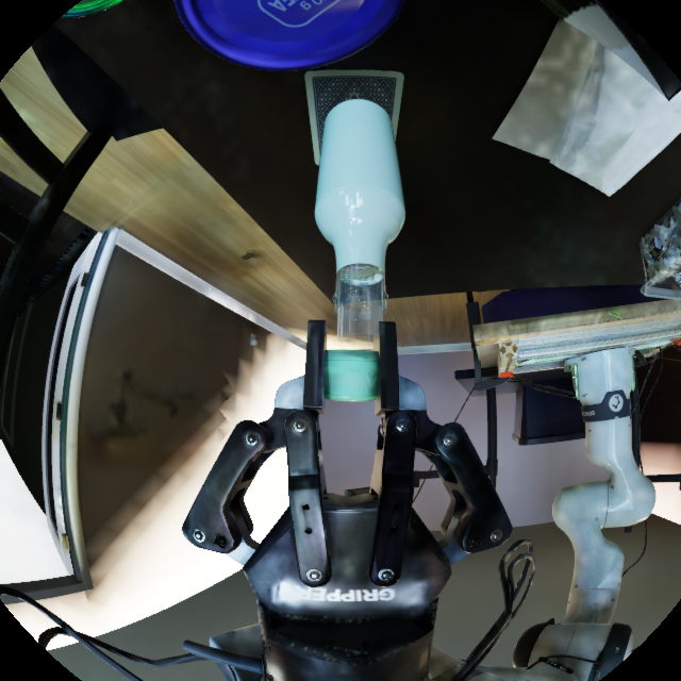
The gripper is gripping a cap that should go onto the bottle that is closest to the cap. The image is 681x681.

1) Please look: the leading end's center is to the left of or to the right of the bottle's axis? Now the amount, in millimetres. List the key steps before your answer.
Leading end at (351, 351), bottle at (360, 339)
Gap along the axis ≈ 4.7 mm
Pushed straight on, it lands at (351, 341)
Its miss has a component of 8.9 px to the left
Scale that way ≈ 2.3 px/mm
Offset = 8.9 / 2.3 = 3.9 mm
=> Left, 3.9 mm
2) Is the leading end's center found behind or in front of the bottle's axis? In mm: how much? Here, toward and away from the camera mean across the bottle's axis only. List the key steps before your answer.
Leading end at (351, 351), bottle at (360, 339)
Gap along the axis ≈ 4.7 mm
Pushed straight on, it lands at (351, 341)
Its miss has a component of 1.2 px away from the viewer
Scale that way ≈ 0.63 px/mm
Offset = 1.2 / 0.63 = 1.9 mm
=> Behind, 1.9 mm
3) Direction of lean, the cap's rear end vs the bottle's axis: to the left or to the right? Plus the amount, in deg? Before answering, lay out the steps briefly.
Leading end at (351, 351)
20 mm back along its center line: (349, 397)
If it were straight, that would be at (350, 397)
The difference has a component of 0.9 px to the left
At about 2.35 px/mm, that's 0.9 / 2.35 = 0.4 mm
Its rear end leans asin(0.4 / 20) = 1° that way, so its leading end points to the right
=> Left, 1 degree
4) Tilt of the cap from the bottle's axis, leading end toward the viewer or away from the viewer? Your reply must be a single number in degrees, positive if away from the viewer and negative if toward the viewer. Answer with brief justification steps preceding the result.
If it were straight, the cap would be seen about 76° from end-on
It's seen about 86° from end-on
Its rear end leans 86 - 76 = 10° away from the viewer, so its leading end points toward the viewer
=> -10
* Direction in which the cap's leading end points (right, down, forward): [0.03, -0.99, 0.10]
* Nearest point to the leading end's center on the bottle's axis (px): (360, 350)
